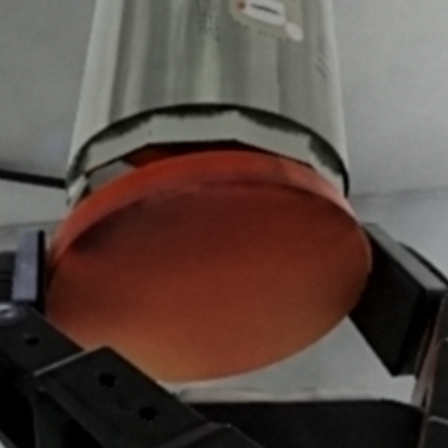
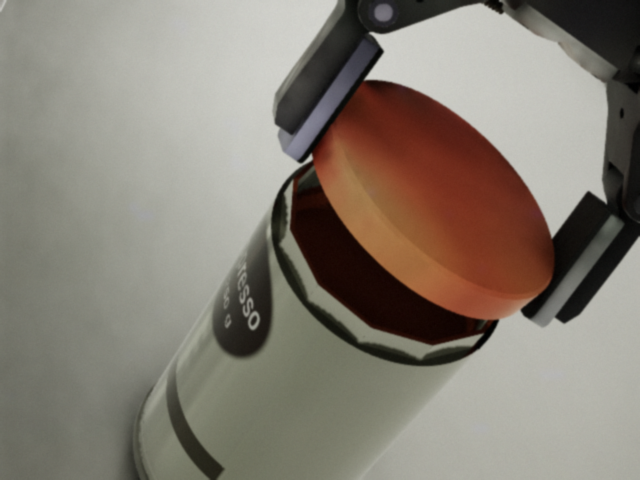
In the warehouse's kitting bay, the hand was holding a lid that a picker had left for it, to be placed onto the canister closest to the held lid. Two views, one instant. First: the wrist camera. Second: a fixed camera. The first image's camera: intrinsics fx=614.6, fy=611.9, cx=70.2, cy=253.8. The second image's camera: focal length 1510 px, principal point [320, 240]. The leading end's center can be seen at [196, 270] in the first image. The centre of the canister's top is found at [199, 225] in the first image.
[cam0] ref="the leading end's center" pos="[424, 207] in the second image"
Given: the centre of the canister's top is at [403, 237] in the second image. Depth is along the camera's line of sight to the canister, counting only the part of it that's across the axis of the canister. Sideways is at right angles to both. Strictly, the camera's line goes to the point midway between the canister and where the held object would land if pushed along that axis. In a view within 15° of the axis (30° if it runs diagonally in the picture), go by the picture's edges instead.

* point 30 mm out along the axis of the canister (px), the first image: [194, 332]
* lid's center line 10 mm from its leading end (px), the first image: [203, 302]
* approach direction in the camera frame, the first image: [0.14, -0.87, 0.48]
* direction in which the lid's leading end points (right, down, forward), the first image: [-0.03, -0.75, 0.66]
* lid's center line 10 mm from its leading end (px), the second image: [447, 184]
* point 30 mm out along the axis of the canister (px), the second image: [452, 173]
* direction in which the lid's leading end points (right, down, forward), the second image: [-0.58, 0.62, 0.53]
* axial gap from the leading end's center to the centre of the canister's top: 13.6 mm
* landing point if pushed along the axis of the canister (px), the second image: [402, 236]
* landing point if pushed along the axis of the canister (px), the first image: [198, 224]
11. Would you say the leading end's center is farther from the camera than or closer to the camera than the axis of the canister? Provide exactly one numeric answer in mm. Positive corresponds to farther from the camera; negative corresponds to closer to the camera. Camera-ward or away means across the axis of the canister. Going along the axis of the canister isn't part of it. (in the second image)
0.4
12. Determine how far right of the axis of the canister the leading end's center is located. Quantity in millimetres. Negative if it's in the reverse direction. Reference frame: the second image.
-0.5
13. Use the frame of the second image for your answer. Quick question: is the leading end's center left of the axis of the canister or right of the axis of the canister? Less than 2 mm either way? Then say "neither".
neither
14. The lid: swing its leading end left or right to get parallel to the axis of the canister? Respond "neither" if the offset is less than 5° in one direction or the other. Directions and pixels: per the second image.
right
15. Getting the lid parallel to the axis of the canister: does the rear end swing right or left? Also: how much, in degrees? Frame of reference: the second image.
6° left
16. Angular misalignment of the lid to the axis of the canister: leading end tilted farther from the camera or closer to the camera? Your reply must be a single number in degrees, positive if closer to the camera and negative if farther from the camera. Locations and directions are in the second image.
15
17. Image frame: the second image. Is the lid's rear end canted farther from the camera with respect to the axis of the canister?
yes
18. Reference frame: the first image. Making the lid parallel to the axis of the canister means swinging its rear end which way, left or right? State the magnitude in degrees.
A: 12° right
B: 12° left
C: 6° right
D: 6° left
B
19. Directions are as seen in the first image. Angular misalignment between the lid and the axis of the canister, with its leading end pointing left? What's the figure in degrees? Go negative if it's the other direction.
12
